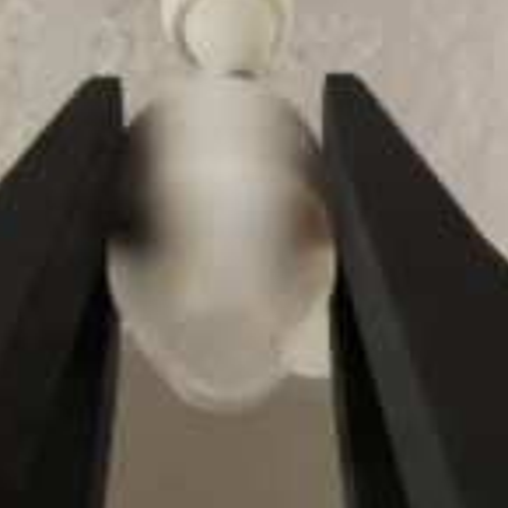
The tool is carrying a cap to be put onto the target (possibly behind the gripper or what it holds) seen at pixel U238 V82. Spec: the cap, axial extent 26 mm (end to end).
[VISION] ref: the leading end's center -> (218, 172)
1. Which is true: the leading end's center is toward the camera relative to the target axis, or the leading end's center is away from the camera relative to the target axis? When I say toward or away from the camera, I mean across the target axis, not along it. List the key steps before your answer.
Leading end at (218, 172), target at (238, 82)
Gap along the axis ≈ 3.8 mm
Pushed straight on, it lands at (216, 146)
Its miss has a component of 61.2 px away from the camera
Scale that way ≈ 8.94 px/mm
Offset = 61.2 / 8.94 = 6.8 mm
Answer: away
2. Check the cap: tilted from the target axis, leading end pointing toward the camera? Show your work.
If it were straight, the cap would be seen about 39° from end-on
It's seen about 30° from end-on
Its tail end leans 39 - 30 = 9° toward the camera, so its leading end points away from the camera
Answer: no
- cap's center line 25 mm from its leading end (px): (225, 354)
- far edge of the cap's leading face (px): (227, 266)
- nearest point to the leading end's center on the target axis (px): (240, 106)
